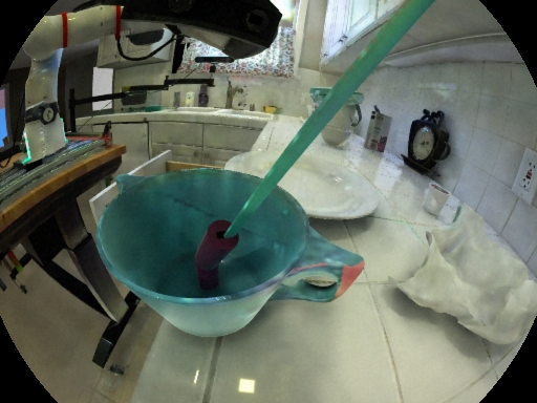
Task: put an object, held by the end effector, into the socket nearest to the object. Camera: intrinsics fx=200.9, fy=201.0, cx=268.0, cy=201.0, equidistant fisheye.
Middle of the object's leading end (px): (229, 236)
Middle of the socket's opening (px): (223, 234)
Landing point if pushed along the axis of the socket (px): (227, 238)
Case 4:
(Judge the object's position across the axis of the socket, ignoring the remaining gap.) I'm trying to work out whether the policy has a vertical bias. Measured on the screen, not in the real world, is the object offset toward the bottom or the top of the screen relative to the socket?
Bottom
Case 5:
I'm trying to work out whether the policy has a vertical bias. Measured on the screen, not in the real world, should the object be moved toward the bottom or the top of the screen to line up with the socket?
Top
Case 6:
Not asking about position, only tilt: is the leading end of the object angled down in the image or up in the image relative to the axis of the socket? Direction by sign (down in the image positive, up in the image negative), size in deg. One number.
-1
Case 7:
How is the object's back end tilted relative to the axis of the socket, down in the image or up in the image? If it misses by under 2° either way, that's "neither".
neither
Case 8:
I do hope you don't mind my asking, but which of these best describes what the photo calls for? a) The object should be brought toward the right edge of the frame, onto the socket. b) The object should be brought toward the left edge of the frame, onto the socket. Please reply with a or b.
b
